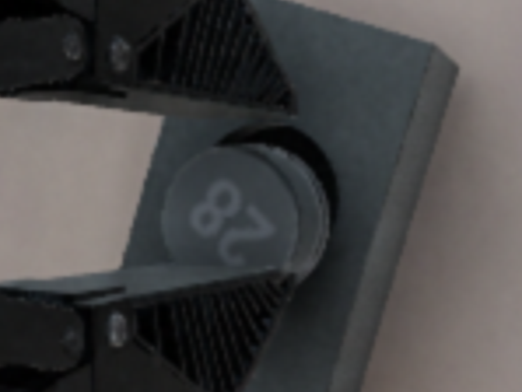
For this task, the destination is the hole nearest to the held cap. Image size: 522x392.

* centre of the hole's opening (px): [265, 198]
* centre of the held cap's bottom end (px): [259, 219]
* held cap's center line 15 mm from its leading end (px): [231, 222]
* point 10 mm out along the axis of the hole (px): [248, 198]
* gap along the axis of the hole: 3.9 mm
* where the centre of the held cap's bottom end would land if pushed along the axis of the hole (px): [266, 219]
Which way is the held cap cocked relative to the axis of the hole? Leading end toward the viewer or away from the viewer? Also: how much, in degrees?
toward, 1°
